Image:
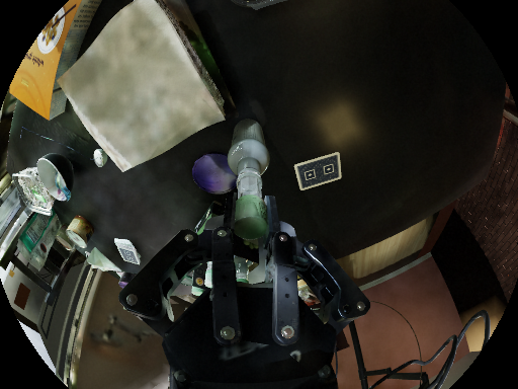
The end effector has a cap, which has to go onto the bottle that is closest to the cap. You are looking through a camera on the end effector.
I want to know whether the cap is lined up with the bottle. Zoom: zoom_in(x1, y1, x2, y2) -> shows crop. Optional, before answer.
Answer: zoom_in(190, 170, 300, 280)
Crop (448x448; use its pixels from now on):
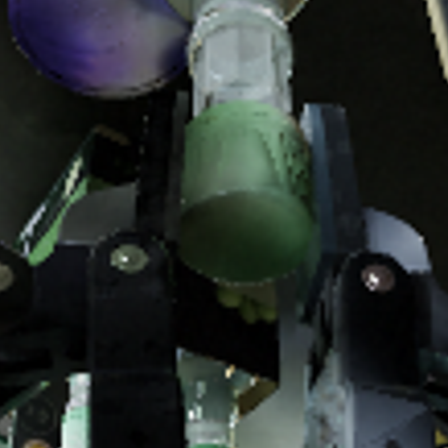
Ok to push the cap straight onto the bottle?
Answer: No. Shift the cap 3.8 mm farther from the camera. Then push it straight on.
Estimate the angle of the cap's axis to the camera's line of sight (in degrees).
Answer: 43°
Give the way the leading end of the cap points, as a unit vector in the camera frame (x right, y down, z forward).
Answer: [-0.05, -0.63, 0.78]
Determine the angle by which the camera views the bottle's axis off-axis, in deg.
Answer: 41°
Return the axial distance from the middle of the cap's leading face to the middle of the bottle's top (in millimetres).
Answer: 15.3 mm
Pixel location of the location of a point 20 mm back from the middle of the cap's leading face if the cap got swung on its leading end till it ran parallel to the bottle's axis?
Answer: x=245, y=231
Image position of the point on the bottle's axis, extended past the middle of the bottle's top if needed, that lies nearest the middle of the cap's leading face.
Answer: x=243, y=165
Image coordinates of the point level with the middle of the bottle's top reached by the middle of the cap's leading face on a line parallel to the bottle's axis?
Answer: x=241, y=99
